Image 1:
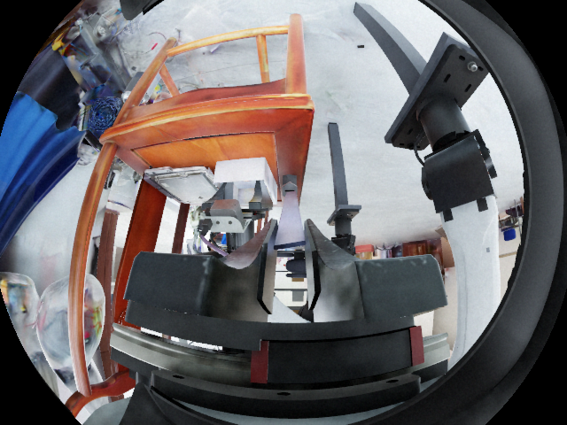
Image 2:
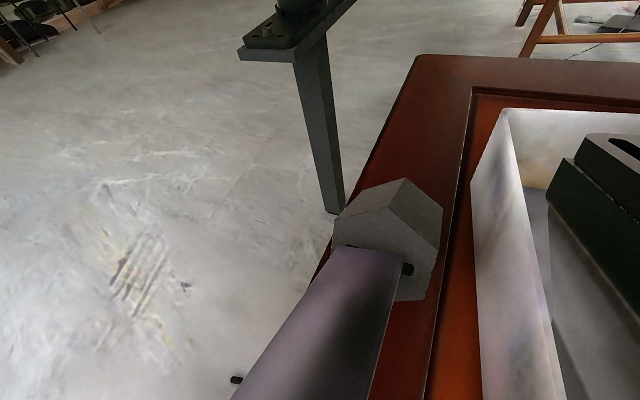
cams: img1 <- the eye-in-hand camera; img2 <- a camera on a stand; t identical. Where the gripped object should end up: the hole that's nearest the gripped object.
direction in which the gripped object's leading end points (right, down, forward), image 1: [0.04, -0.21, 0.98]
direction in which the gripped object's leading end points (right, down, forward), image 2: [0.42, -0.36, 0.84]
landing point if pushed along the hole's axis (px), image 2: x=370, y=251
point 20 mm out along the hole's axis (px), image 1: x=289, y=192

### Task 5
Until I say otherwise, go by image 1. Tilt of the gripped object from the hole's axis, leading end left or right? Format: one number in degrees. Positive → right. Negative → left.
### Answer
+1.2

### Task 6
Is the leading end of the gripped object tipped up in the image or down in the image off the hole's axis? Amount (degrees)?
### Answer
down, 1.1°
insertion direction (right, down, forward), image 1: [0.02, -0.23, 0.97]
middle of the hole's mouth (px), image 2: x=377, y=259

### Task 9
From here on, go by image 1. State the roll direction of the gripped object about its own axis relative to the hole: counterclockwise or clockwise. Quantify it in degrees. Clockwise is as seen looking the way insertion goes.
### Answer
counterclockwise, 10.6°

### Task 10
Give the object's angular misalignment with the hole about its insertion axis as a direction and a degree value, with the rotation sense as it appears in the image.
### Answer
anticlockwise 10.6 deg
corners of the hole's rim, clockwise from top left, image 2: x=345, y=243, x=415, y=265, x=412, y=277, x=343, y=254
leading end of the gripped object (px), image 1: x=291, y=192
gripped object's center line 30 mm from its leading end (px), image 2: x=330, y=333
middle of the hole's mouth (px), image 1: x=289, y=191
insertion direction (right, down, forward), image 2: [0.43, -0.33, 0.84]
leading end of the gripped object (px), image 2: x=368, y=253

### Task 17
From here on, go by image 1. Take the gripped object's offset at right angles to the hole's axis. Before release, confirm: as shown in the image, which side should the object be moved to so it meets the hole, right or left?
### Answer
Left

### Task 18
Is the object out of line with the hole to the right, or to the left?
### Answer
right
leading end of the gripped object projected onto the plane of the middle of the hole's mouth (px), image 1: x=291, y=192

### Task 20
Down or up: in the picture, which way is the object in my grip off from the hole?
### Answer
down

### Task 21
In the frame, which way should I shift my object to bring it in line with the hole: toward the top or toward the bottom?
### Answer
top
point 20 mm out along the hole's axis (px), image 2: x=356, y=304

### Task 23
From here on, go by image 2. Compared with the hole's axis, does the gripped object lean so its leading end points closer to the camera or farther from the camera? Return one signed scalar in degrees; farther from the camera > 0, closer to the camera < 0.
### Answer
-0.8

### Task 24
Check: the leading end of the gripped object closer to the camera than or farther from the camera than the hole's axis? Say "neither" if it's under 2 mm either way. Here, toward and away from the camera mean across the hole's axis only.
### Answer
neither

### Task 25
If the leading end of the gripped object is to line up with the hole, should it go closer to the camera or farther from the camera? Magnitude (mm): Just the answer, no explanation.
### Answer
farther, 1.4 mm

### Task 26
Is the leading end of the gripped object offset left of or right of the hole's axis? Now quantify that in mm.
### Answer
left, 2.9 mm

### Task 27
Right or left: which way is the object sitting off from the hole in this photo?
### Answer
left
